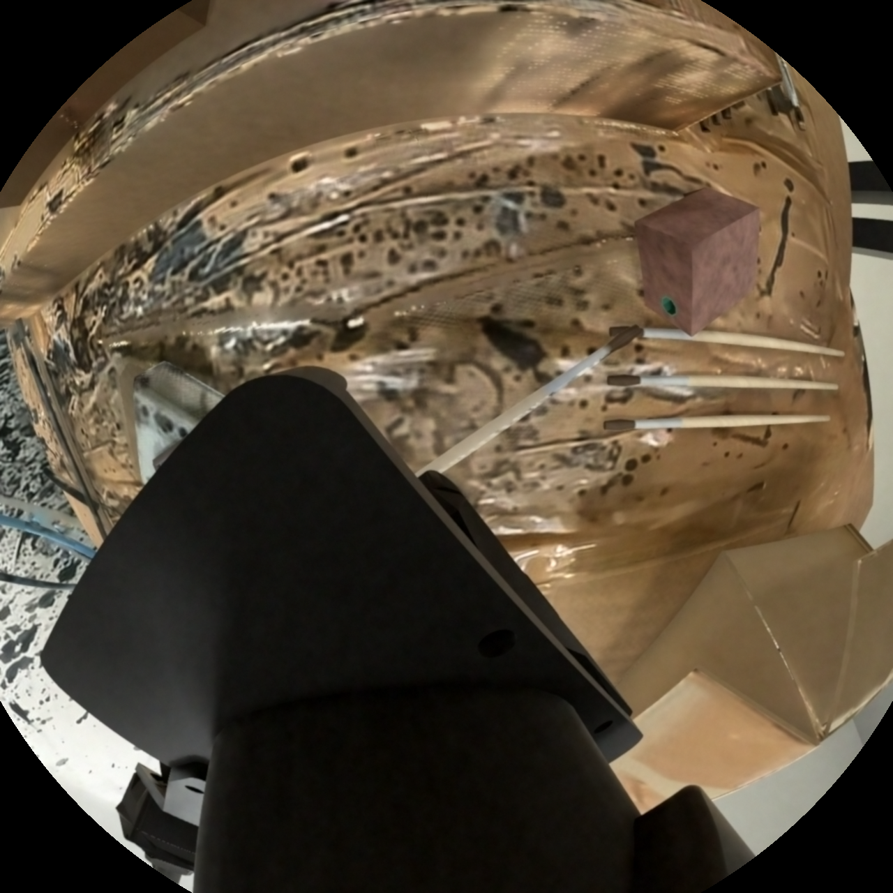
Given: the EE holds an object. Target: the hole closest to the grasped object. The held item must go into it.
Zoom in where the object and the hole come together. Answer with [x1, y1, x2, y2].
[550, 260, 680, 390]
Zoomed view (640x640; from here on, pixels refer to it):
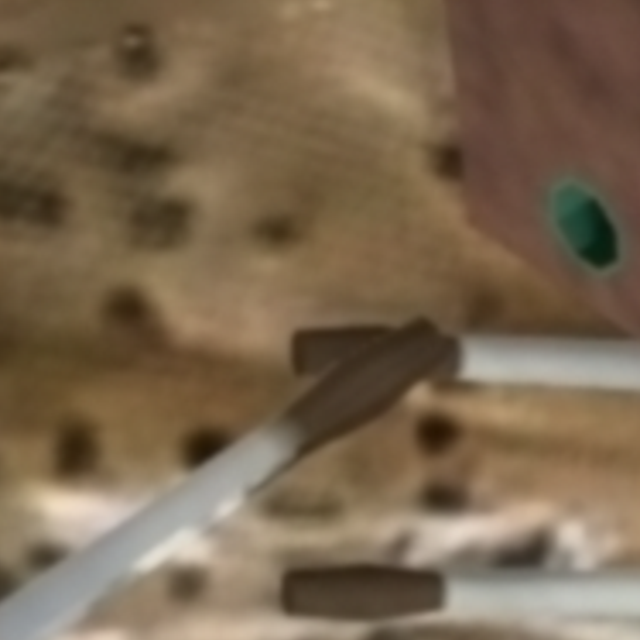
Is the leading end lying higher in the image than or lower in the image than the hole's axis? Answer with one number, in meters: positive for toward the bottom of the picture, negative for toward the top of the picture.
+0.0003
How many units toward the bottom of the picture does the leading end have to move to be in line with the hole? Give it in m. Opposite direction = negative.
-0.0003
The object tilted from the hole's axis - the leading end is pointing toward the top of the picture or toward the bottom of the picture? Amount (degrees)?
1 degree up
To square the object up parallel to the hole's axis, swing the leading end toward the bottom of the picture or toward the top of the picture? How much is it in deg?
1 degree down
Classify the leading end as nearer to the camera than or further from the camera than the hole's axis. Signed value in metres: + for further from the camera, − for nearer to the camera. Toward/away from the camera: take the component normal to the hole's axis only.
+0.0089
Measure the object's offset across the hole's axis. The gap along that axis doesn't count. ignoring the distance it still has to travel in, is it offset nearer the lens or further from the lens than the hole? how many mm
further from the lens, 8.9 mm
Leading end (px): (430, 338)
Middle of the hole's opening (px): (586, 227)
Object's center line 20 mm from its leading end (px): (243, 469)
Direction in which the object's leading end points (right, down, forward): [0.82, -0.56, -0.12]
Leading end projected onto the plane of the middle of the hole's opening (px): (538, 265)
